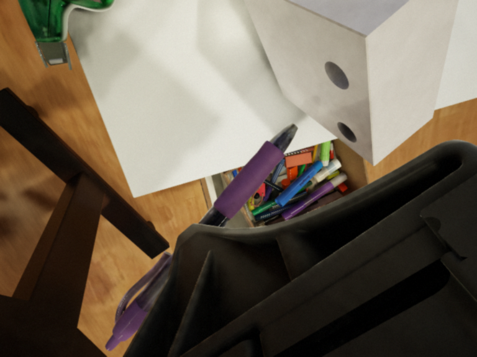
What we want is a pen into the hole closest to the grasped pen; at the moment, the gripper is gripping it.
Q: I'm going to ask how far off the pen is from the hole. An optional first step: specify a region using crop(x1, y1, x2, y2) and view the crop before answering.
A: crop(230, 30, 400, 200)
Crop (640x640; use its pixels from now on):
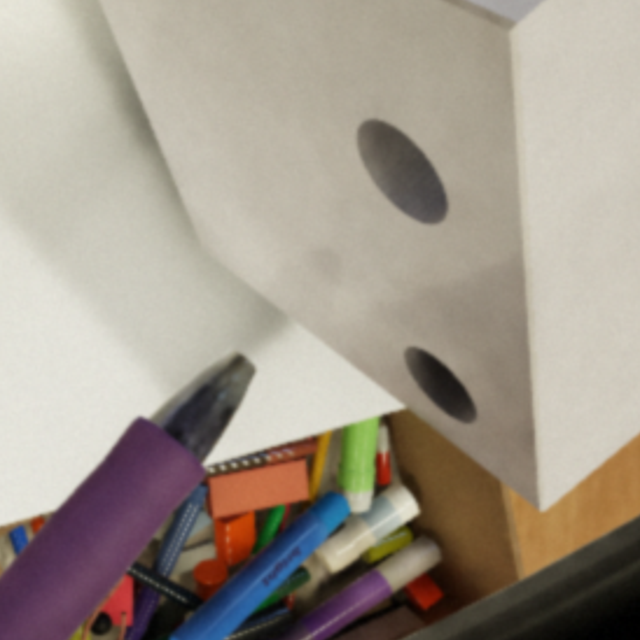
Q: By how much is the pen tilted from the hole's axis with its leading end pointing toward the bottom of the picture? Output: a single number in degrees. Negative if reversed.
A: -10
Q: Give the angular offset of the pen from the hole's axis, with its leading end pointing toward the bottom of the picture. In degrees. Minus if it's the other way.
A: -10
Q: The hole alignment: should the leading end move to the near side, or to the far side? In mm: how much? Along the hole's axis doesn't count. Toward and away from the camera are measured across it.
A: near side, 2.7 mm
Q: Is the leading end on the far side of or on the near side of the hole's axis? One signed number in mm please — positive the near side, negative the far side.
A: -2.7
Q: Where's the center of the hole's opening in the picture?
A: (401, 173)
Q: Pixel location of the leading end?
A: (243, 360)
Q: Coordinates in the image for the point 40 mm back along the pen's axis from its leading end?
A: (42, 600)
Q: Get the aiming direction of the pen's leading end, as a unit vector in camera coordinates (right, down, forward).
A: [0.64, -0.77, -0.04]
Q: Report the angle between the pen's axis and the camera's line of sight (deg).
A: 78°
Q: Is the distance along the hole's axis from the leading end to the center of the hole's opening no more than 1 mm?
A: no
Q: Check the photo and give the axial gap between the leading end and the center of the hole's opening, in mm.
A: 29.0 mm
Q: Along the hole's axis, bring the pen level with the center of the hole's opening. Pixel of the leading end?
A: (420, 211)
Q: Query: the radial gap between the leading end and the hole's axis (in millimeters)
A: 5.9 mm
